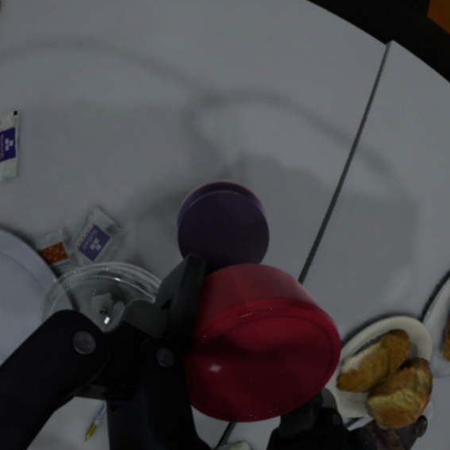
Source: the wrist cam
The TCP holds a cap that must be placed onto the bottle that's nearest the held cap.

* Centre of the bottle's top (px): [223, 238]
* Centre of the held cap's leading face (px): [244, 325]
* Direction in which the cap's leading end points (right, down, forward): [-0.30, -0.27, 0.92]
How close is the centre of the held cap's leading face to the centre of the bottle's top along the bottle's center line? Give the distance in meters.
Hard to tell from nearly end-on: about 0.0230 to 0.0370 m. A look from the side would help.
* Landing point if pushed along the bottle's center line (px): [235, 288]
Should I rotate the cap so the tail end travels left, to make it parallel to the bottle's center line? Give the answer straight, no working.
Yes
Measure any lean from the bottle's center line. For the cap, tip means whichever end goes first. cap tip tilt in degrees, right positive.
-6
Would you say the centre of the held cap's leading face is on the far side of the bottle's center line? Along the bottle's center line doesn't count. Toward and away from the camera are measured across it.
Yes
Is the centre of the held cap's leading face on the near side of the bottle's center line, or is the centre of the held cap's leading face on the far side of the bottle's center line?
Far side
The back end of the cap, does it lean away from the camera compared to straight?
Yes
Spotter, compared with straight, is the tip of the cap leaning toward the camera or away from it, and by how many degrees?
Toward the camera, 6°
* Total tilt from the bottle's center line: 8 degrees
